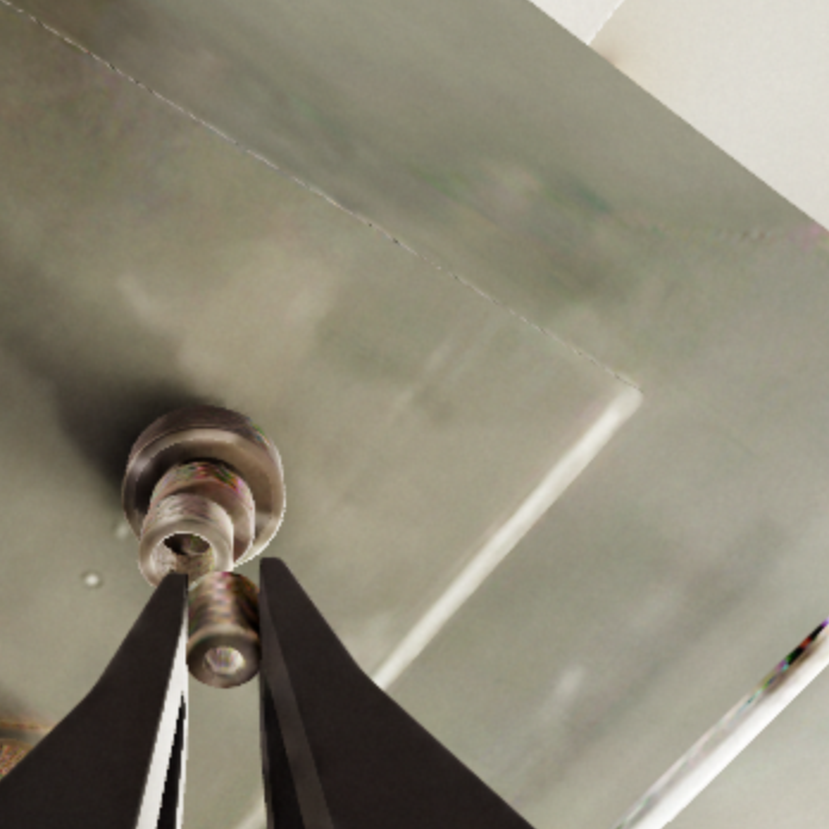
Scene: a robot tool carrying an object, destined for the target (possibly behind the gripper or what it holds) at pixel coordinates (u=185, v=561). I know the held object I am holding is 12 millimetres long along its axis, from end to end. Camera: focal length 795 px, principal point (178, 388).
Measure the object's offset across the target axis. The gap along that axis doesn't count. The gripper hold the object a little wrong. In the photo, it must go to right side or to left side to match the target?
Left side

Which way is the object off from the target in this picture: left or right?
right

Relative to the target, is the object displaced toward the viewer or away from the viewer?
Toward the viewer

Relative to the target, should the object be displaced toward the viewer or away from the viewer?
Away from the viewer

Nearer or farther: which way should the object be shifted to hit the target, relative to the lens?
Farther

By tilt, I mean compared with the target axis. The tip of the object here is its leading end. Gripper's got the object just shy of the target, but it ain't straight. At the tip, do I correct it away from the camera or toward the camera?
Away

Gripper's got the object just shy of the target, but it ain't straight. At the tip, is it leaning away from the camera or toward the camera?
Toward
